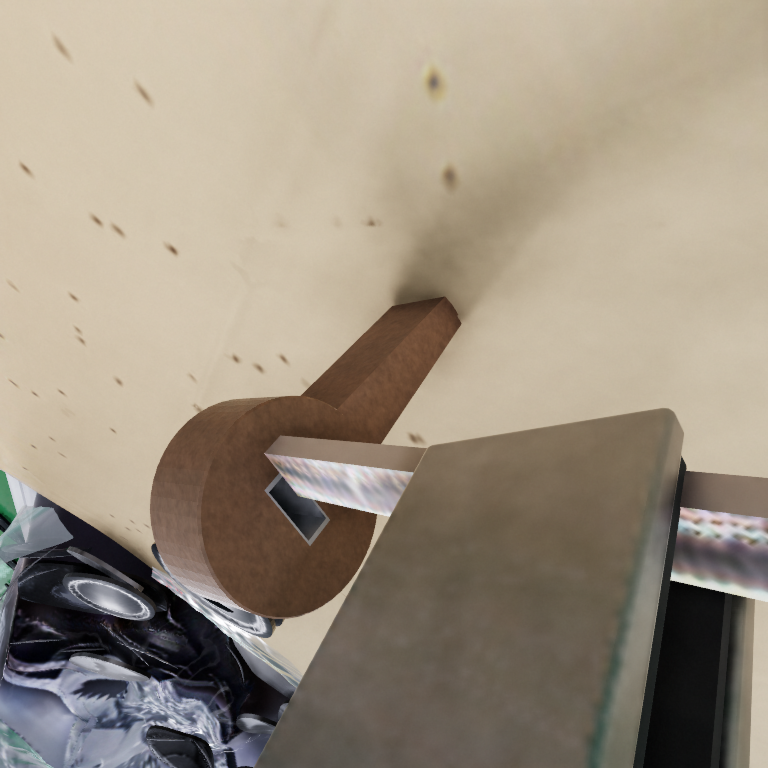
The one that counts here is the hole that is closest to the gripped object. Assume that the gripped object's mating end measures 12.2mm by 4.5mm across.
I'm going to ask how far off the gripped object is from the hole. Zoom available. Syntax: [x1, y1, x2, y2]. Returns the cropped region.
[150, 310, 450, 610]
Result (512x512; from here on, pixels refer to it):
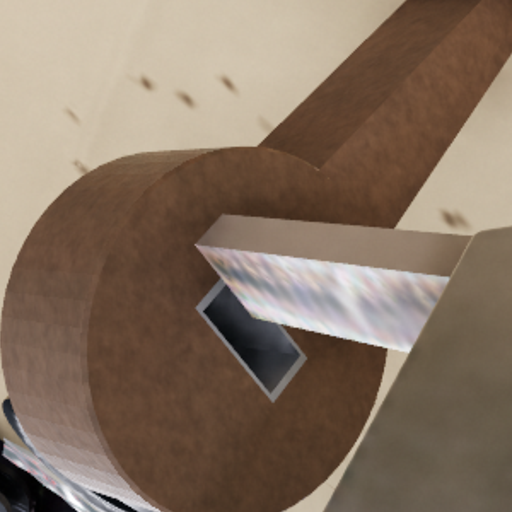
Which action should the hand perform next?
Swing the gripped object's rear end 3° toward the top of the picture and 3° away from the viewer, pivoting on its leading end. Roll it 2° clockwise, as seen from its rear end. Move the gripped object 7.3 mm toward the bottom of the picture and 5.5 mm away from the viewer. Then guide it straight in.
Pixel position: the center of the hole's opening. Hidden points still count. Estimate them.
x=253, y=334
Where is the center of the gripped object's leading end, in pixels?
x=234, y=265
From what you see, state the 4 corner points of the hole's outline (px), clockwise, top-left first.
x=235, y=272, x=300, y=355, x=270, y=394, x=202, y=311
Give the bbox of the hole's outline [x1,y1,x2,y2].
[202, 272, 300, 394]
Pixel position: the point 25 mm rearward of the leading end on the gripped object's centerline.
x=374, y=289
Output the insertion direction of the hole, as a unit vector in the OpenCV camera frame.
[-0.68, 0.05, 0.73]
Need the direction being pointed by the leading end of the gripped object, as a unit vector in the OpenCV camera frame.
[-0.63, 0.00, 0.78]
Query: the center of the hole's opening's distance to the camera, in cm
14.4 cm
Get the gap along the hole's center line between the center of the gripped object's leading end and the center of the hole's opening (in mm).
2.5 mm
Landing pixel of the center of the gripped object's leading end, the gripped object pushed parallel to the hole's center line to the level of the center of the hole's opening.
x=220, y=265
